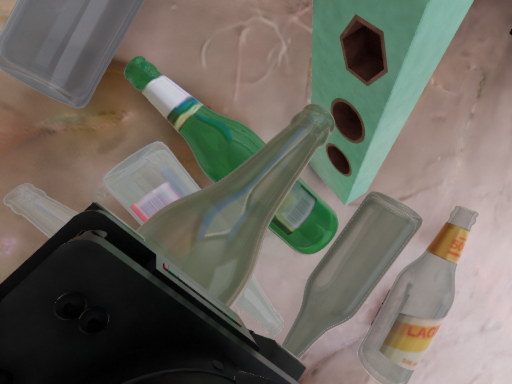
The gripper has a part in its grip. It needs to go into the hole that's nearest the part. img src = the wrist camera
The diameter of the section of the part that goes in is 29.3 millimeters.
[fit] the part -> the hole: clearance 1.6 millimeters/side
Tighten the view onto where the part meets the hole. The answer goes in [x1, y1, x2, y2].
[190, 30, 420, 260]
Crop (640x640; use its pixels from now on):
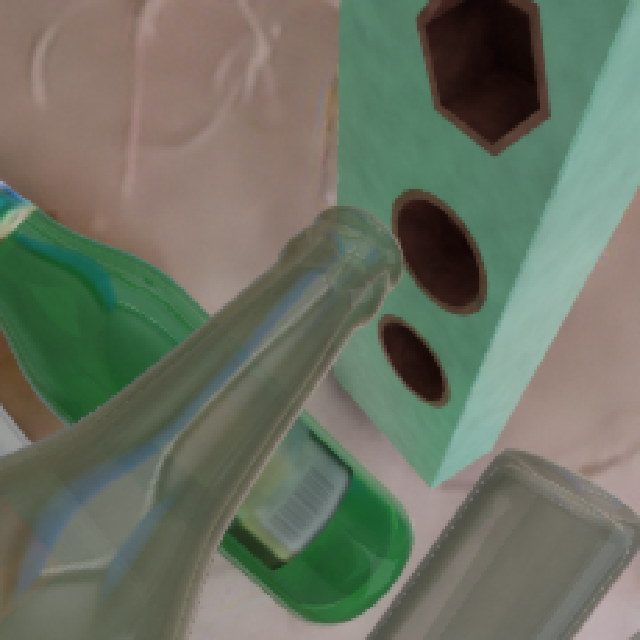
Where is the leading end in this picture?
(362, 244)
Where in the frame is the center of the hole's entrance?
(436, 254)
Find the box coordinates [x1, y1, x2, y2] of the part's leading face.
[321, 201, 406, 283]
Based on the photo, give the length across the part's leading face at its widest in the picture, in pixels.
102 px
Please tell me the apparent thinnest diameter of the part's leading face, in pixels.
61 px
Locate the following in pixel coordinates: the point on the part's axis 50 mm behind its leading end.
(240, 381)
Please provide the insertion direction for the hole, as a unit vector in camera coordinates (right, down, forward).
[0.84, -0.54, 0.06]
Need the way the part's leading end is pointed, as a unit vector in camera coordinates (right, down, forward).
[0.65, -0.73, 0.20]
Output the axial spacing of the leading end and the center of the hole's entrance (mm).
19.1 mm
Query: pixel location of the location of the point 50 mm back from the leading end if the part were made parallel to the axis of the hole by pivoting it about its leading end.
(200, 346)
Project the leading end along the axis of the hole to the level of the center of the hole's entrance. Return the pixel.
(423, 206)
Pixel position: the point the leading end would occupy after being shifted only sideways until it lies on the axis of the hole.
(378, 291)
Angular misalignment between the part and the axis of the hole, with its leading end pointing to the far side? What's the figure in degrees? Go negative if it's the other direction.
10
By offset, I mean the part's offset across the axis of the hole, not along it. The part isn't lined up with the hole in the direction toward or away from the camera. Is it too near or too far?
Too near
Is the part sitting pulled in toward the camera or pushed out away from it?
Pulled in toward the camera, 6.6 mm.
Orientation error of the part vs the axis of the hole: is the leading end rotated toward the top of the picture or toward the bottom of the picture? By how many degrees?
Up, 14°
